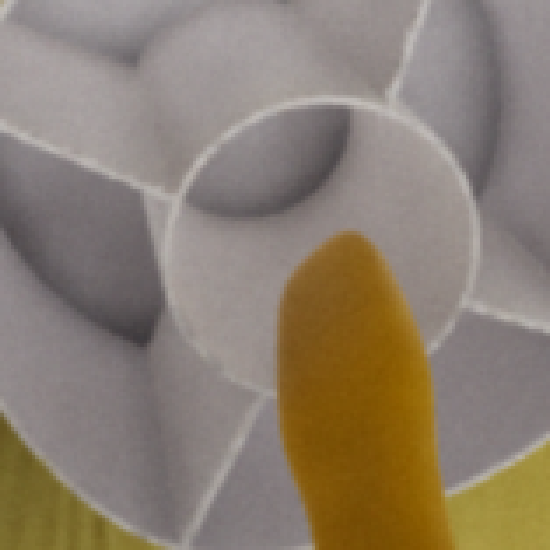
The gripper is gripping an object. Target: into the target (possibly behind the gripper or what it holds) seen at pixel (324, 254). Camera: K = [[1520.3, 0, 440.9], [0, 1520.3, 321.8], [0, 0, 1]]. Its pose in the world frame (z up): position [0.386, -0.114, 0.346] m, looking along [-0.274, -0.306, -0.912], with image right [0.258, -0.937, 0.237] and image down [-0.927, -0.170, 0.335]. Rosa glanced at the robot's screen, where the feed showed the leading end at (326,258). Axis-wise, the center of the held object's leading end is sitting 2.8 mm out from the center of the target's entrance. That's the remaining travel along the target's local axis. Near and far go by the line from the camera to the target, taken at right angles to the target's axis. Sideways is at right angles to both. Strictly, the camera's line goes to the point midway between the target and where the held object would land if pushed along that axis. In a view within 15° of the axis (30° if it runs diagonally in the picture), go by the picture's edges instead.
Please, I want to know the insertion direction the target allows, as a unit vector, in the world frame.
[0.00, 0.00, -1.00]
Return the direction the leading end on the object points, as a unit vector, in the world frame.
[0.13, -0.06, -0.99]
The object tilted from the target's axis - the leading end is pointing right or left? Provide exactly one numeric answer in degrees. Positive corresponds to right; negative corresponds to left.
+7
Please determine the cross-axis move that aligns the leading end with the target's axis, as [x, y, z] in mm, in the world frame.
[-0.2, -0.3, 0.0]
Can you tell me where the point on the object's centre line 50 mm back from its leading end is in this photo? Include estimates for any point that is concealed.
(357,414)
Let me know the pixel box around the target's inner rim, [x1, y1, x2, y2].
[170, 104, 471, 395]
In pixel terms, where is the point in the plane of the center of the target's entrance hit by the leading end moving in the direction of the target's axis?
(323,253)
